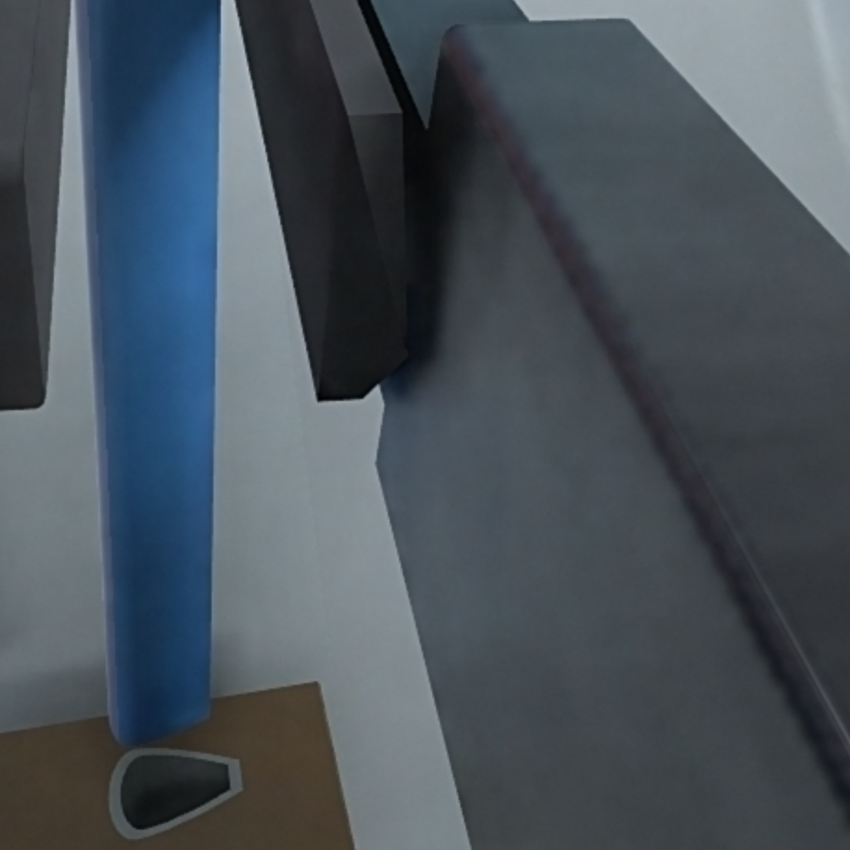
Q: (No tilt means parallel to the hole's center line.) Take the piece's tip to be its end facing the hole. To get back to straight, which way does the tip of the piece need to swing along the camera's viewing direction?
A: Toward the camera
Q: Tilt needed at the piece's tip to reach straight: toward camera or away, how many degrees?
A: Toward, 14°
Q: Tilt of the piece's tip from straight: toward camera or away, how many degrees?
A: Away, 14°
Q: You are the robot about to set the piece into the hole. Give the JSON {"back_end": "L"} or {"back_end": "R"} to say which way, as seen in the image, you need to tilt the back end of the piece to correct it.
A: {"back_end": "L"}
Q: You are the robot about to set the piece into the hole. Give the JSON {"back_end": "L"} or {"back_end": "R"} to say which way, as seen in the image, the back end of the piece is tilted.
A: {"back_end": "R"}
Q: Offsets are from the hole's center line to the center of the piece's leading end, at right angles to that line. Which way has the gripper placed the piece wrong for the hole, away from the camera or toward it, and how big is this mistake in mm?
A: Toward the camera, 4.4 mm.
